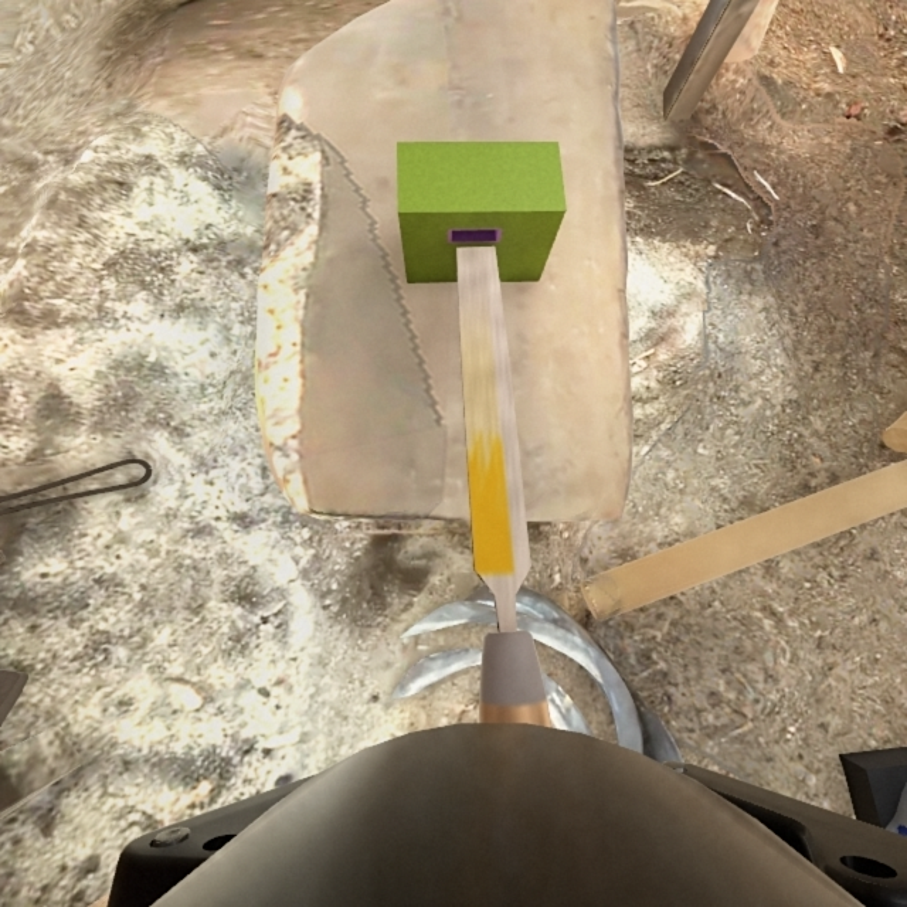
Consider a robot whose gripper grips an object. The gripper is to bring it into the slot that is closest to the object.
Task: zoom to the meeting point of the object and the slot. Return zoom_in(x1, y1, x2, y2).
zoom_in(360, 210, 600, 450)
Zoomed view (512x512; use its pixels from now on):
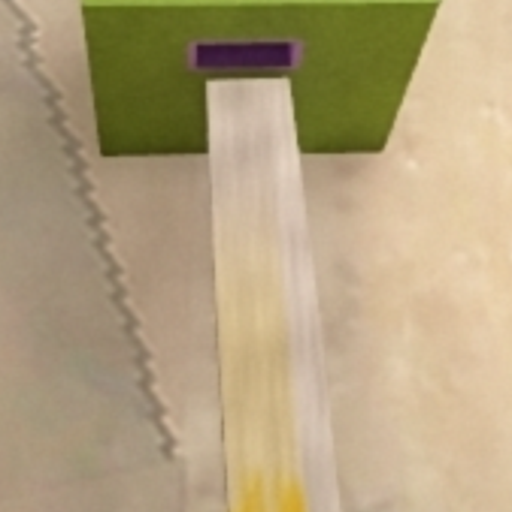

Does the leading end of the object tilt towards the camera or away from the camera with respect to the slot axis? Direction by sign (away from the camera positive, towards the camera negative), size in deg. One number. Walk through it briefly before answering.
If it were straight, the object would be seen about 51° from end-on
It's seen about 42° from end-on
Its back end leans 51 - 42 = 9° towards the camera, so its leading end points away from the camera
Final answer: 9

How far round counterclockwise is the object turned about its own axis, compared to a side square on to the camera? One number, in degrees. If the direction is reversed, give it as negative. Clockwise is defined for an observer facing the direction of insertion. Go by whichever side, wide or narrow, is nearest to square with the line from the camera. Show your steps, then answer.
Across its leading end, its midline runs from [205, 87] to [288, 84]
Square to the camera, that would run from [206, 91] to [288, 80]
So it's rolled about 7° clockwise
Final answer: -7

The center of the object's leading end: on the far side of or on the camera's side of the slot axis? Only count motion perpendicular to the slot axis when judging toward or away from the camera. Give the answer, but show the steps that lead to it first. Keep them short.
Leading end at [247, 86], slot at [244, 55]
Gap along the axis ≈ 11.3 mm
Pushed straight in, it lands at [244, 48]
Its miss has a component of 7.4 px towards the camera
Scale that way ≈ 2.83 px/mm
Offset = 7.4 / 2.83 = 2.6 mm
Final answer: camera's side

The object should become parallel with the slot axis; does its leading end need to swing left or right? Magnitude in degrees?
right, 1°
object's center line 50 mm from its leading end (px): [260, 243]
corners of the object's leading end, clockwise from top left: [205, 79], [289, 76], [287, 92], [205, 95]
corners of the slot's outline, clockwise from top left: [196, 43], [295, 42], [291, 67], [195, 68]
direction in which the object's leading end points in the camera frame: [-0.04, -0.93, 0.37]
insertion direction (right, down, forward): [-0.04, -0.98, 0.21]
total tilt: 10°
